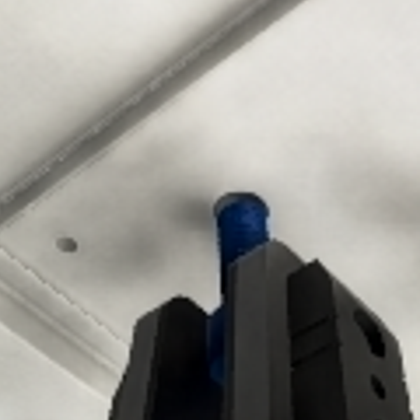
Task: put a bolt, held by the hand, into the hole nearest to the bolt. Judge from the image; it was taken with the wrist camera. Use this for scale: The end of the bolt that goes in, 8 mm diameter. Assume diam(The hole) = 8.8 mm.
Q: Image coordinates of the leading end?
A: (241, 217)
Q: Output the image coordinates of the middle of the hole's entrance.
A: (240, 212)
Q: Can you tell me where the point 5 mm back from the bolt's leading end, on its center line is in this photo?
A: (243, 240)
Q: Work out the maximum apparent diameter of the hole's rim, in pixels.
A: 54 px
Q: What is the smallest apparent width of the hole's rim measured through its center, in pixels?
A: 41 px
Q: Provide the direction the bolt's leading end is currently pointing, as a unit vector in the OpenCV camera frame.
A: [-0.01, -0.64, 0.77]
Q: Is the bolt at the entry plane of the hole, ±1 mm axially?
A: Yes
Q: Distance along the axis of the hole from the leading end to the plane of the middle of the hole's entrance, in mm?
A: 0.9 mm
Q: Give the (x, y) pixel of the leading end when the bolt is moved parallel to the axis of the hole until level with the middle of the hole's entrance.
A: (241, 213)
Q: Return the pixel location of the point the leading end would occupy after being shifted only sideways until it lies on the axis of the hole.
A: (240, 216)
